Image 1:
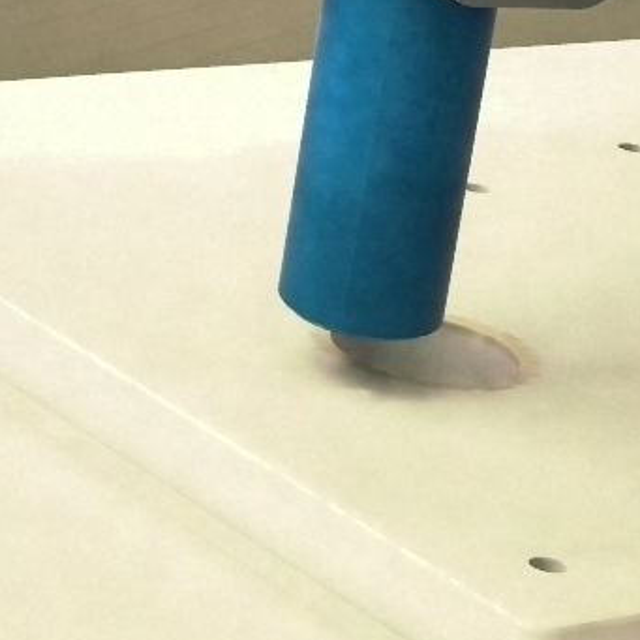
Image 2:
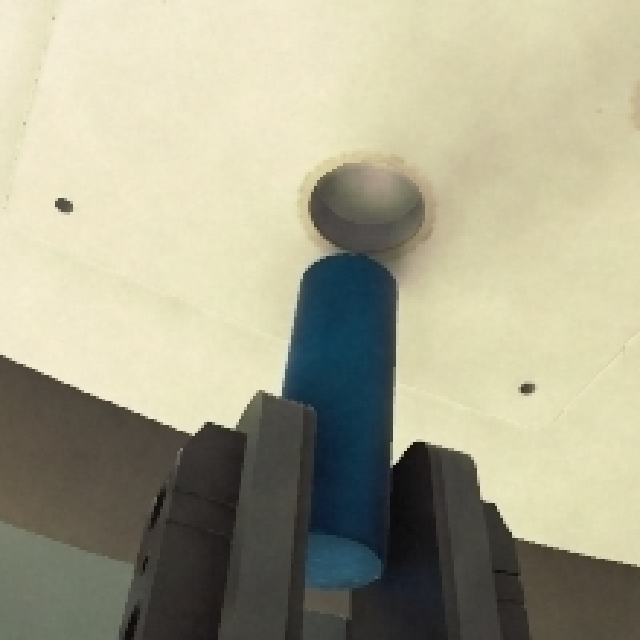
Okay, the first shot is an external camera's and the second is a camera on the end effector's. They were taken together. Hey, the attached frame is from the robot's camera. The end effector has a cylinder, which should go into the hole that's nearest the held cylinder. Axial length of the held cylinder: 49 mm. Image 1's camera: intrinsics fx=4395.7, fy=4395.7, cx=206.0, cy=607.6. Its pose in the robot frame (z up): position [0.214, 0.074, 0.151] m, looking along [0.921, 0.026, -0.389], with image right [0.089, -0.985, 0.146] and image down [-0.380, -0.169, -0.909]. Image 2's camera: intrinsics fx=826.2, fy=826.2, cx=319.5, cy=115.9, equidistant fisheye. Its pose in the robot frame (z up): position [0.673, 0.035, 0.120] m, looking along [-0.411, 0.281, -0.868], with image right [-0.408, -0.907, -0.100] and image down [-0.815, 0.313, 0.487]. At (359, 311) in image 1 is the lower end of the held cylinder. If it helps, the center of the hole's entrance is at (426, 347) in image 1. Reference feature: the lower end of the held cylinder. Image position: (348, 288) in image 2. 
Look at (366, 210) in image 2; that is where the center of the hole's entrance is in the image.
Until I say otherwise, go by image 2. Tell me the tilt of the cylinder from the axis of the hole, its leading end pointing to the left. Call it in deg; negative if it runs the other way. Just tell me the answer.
1
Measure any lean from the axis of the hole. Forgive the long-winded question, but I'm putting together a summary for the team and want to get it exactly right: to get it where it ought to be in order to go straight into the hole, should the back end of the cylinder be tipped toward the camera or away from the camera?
Toward
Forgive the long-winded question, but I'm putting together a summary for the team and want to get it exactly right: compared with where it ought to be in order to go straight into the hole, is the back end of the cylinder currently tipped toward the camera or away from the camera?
Away
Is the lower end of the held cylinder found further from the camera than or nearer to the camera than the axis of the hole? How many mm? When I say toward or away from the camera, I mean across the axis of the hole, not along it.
Further, 12 mm
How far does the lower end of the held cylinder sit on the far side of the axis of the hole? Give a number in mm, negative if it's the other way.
12
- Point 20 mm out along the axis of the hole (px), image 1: (462, 144)
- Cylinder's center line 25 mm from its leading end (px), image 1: (403, 51)
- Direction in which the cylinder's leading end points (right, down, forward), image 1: [-0.14, 0.90, 0.42]
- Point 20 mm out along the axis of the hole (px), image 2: (358, 295)
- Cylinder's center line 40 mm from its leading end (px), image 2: (328, 502)
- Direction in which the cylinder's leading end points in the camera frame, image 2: [0.09, -0.51, 0.85]
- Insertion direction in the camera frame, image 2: [0.10, -0.49, 0.87]
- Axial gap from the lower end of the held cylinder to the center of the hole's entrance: 6 mm
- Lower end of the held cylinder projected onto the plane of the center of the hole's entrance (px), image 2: (351, 266)
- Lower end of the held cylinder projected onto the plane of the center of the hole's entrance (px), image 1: (349, 368)
